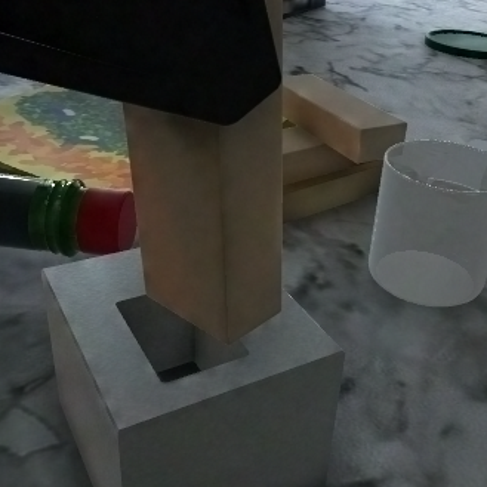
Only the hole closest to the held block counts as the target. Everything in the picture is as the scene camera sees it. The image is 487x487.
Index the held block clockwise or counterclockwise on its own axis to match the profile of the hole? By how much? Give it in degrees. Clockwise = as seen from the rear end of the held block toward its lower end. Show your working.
Across its lower end, its midline runs from (184, 320) to (239, 288)
Matched to the hole, that would run from (178, 315) to (245, 293)
So it's rolled about 18° counterclockwise
Answer: Clockwise, 18 degrees
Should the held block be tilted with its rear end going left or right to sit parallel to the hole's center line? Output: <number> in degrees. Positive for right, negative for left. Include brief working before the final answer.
Lower end at (212, 304)
30 mm back along its center line: (204, 166)
If it were straight, that would be at (215, 168)
The difference has a component of 10.8 px left
At about 5.64 px/mm, that's 10.8 / 5.64 = 1.9 mm
Its rear end leans asin(1.9 / 30) = 4° that way, so its lower end points right
Answer: +4
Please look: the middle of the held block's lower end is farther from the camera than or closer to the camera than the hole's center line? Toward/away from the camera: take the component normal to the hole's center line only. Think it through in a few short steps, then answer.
Lower end at (212, 304), hole at (179, 327)
Gap along the axis ≈ 12.6 mm
Pushed straight in, it lands at (211, 352)
Its miss has a component of 25.6 px closer to the camera
Scale that way ≈ 2.97 px/mm
Offset = 25.6 / 2.97 = 8.6 mm
Answer: Closer
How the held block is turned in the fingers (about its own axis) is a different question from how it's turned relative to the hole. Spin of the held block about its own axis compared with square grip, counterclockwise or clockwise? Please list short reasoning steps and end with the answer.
Across its lower end, its midline runs from (184, 320) to (239, 288)
Square in the fingers, that would run from (181, 319) to (241, 290)
So it's rolled about 6° counterclockwise
Answer: Counterclockwise
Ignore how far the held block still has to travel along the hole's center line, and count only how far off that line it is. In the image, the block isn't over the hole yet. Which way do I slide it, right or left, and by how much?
Left, 6.9 mm
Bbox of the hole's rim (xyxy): [114, 282, 251, 384]
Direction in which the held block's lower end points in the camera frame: [-0.01, 0.87, 0.49]
